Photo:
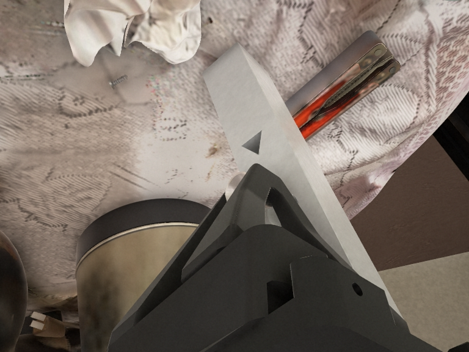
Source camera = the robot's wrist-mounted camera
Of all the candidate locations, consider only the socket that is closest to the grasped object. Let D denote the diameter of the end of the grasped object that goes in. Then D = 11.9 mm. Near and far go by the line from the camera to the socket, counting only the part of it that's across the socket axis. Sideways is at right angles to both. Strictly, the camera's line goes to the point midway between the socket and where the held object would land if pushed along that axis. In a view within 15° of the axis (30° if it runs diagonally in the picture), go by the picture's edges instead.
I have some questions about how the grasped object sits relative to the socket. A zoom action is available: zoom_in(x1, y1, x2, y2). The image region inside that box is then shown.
zoom_in(240, 150, 340, 250)
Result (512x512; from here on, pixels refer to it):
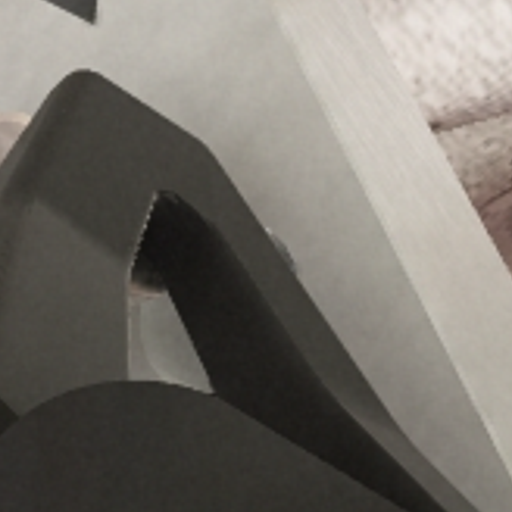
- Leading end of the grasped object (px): [153, 270]
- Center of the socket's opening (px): [217, 305]
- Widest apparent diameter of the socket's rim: 184 px
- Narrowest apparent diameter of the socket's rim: 148 px
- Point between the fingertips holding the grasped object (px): [64, 177]
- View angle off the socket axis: 37 degrees
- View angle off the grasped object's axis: 47 degrees
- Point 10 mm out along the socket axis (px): [155, 267]
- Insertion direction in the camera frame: [0.60, 0.37, 0.71]
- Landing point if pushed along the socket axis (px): [227, 315]

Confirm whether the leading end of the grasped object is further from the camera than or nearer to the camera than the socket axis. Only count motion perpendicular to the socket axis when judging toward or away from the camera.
Nearer

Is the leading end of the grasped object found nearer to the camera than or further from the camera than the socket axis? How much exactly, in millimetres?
1.5 mm nearer

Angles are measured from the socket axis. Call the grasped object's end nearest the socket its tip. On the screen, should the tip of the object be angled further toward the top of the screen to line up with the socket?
No

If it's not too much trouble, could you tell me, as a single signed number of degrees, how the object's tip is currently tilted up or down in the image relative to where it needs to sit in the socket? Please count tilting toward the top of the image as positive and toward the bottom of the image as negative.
+7°

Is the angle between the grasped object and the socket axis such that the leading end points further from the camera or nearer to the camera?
Nearer

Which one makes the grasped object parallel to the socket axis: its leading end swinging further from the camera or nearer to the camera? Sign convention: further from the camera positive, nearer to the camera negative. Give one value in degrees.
+7
